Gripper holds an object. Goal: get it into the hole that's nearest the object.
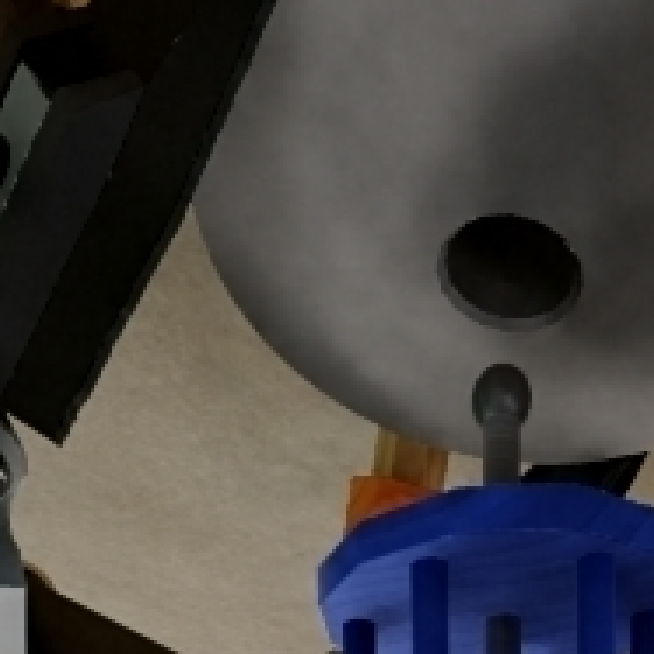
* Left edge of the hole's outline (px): (441, 264)
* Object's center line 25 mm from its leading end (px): (502, 566)
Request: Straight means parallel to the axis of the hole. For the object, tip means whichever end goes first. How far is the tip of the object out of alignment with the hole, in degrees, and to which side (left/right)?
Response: 10 degrees, left
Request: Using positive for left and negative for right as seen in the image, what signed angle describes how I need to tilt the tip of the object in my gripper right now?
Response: -10°
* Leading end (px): (501, 368)
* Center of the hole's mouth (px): (509, 277)
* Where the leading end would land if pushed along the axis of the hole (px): (511, 302)
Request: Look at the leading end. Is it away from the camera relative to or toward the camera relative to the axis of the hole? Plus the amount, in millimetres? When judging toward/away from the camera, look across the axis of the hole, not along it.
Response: Away, 4.1 mm
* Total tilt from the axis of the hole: 10°
